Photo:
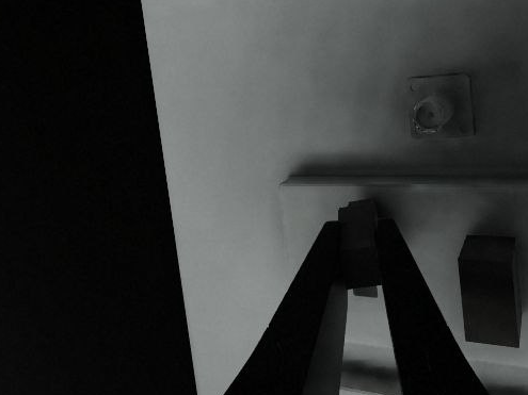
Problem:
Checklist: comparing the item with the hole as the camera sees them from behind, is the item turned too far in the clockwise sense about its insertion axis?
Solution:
No
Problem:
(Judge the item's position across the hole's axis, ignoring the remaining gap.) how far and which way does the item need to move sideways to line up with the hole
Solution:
2.2 mm left
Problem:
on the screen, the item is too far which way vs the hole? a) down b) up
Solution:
b
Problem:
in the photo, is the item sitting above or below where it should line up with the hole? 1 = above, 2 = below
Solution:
1
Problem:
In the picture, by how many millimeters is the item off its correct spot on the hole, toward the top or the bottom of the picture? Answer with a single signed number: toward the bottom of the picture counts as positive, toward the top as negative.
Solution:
-12.0 mm
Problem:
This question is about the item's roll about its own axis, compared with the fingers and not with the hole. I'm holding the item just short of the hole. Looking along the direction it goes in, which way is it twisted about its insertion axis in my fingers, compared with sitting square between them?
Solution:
Counterclockwise
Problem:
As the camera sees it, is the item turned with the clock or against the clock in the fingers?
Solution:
against
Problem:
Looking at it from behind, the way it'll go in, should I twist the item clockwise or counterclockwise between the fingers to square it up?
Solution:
clockwise
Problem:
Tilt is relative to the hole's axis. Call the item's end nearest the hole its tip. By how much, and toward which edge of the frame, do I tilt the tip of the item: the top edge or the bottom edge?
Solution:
3° toward the top edge
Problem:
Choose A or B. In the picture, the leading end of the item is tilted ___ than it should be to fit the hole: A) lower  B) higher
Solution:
A
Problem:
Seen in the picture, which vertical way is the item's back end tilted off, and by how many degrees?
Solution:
Up, 3°
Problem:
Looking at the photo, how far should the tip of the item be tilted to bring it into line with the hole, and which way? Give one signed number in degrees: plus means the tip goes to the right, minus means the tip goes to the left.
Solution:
14°
